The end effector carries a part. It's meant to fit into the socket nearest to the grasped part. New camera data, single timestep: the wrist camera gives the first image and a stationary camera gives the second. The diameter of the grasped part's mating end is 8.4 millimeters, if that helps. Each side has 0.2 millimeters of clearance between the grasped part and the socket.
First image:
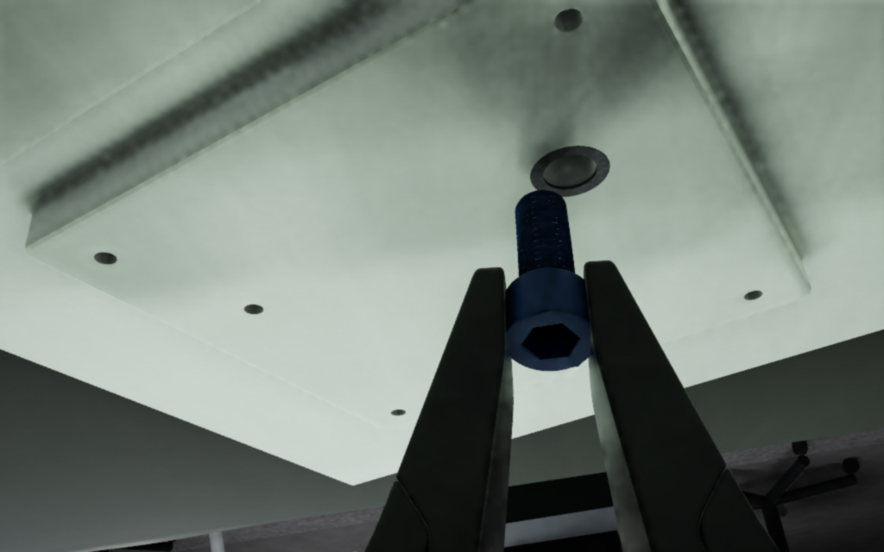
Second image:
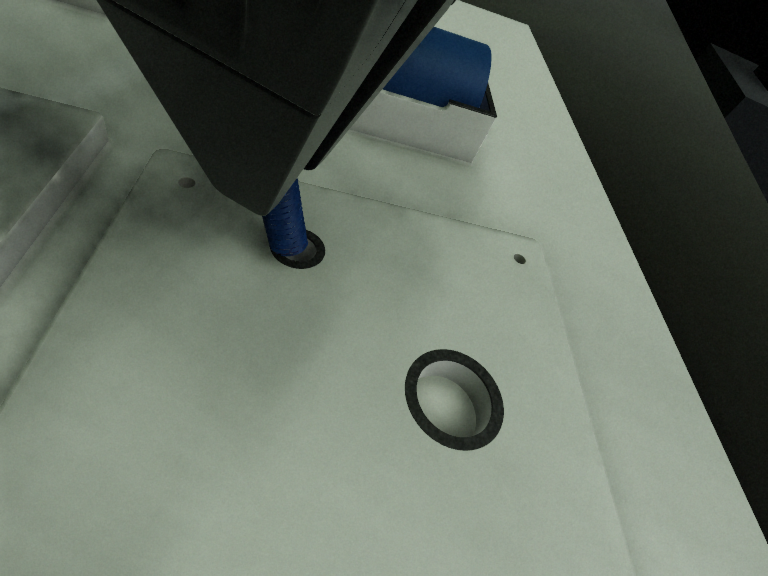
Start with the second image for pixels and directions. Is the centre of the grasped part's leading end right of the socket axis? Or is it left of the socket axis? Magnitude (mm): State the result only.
left, 2.1 mm
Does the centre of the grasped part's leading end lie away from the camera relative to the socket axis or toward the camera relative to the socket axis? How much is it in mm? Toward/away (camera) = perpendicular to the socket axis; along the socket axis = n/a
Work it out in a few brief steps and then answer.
The second image: leading end at (288, 244), socket at (298, 247)
The first image: leading end at (540, 208), socket at (569, 172)
Let g be the gap along the axis, d the offset away from the second image's camera, and s the offset to the right in the second image
s ≈ -2.1 mm
In the second image it looks 0.3 mm out along the axis: 0.68 g + 0.74 d + 0.01 s = 0.3
In the first image it looks 4.6 mm out along the axis: 0.79 g - 0.2 d + 0.58 s = 4.6
Solving: g = 6.1 mm, d = -5.1 mm
Answer: toward, 5.1 mm
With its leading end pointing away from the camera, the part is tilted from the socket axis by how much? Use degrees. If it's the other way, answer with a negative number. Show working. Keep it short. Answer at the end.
Leading end at (288, 244)
10 mm back along its center line: (281, 207)
If it were straight, that would be at (294, 210)
The difference has a component of 1.4 px away from the camera
At about 3.42 px/mm, that's 1.4 / 3.42 = 0.4 mm
Its tail end leans asin(0.4 / 10) = 2° that way, so its leading end points toward the camera
Answer: -2
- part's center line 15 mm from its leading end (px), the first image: (544, 272)
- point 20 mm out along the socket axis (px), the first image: (590, 275)
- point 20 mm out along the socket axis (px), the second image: (311, 181)
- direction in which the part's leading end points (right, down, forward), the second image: [-0.01, 0.65, 0.76]
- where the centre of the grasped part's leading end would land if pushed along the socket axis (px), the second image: (285, 262)
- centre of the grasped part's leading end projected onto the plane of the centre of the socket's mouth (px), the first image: (535, 178)
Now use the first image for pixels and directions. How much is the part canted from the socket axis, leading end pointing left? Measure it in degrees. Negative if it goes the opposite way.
-3
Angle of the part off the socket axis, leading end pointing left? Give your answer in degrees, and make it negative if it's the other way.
-3
